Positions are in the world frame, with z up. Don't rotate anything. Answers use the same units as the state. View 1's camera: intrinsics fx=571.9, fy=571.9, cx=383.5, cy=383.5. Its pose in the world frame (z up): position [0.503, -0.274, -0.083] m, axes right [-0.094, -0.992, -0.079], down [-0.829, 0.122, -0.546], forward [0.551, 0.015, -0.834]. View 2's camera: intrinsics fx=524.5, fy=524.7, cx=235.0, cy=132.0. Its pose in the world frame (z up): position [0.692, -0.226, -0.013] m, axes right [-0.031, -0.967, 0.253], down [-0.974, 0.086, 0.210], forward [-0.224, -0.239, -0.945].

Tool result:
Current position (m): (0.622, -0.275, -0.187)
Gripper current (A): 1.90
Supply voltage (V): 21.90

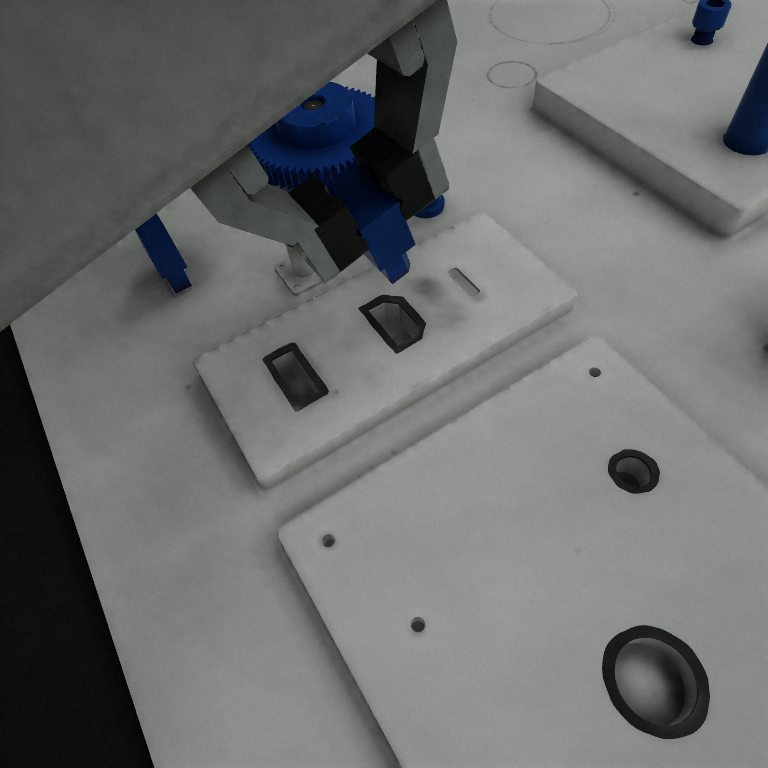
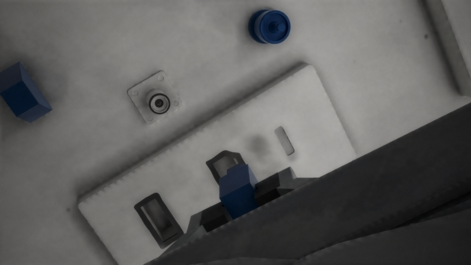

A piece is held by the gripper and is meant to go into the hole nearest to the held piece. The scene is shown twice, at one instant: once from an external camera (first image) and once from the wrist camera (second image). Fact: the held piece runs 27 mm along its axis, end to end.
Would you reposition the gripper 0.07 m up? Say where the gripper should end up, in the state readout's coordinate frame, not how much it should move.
(0.622, -0.275, -0.117)
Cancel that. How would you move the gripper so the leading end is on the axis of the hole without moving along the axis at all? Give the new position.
(0.618, -0.275, -0.187)
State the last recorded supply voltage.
21.90 V
